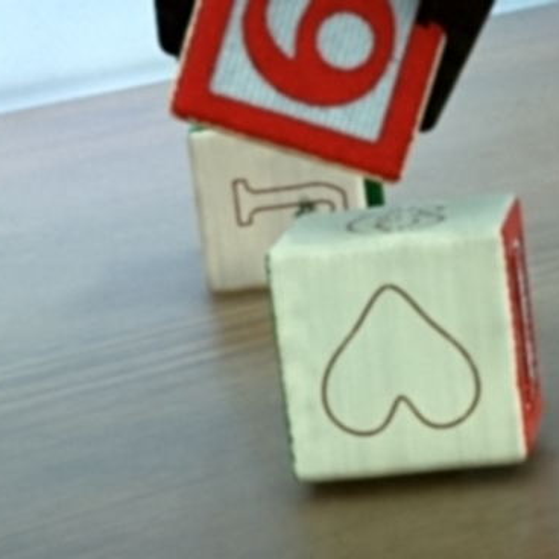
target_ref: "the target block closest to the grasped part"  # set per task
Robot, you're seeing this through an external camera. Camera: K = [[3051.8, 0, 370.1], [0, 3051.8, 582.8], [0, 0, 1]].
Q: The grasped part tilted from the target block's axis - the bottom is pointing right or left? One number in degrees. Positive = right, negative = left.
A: -24.1
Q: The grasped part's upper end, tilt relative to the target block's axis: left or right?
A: right
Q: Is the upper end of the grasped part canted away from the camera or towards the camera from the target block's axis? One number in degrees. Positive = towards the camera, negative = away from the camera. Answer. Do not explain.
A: -6.9
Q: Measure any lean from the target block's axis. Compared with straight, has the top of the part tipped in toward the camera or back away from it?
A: It has tipped 6.9 degrees back away from the camera.
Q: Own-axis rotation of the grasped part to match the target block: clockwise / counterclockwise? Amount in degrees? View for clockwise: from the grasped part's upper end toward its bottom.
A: 9.6 deg clockwise
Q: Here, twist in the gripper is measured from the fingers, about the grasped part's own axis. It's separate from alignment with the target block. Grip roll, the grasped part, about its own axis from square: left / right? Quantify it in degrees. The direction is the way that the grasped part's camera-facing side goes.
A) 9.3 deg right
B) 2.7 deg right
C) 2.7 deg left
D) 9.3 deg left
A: A
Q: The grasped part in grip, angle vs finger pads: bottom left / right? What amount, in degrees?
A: 0.2 deg left
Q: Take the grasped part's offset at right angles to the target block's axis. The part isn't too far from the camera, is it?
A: No, it isn't.
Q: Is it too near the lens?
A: Yes
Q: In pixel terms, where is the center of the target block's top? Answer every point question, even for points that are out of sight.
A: (394, 219)
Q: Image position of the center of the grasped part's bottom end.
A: (278, 151)
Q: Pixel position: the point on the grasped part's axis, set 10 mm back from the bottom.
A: (301, 74)
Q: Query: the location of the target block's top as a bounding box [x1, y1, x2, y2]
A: [262, 190, 518, 250]
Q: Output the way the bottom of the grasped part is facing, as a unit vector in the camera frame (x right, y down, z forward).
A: [-0.29, 0.95, 0.12]
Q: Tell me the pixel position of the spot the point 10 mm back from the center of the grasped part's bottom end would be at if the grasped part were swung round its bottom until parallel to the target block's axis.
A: (267, 71)
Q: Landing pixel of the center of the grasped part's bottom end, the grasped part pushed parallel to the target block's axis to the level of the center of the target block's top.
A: (289, 235)
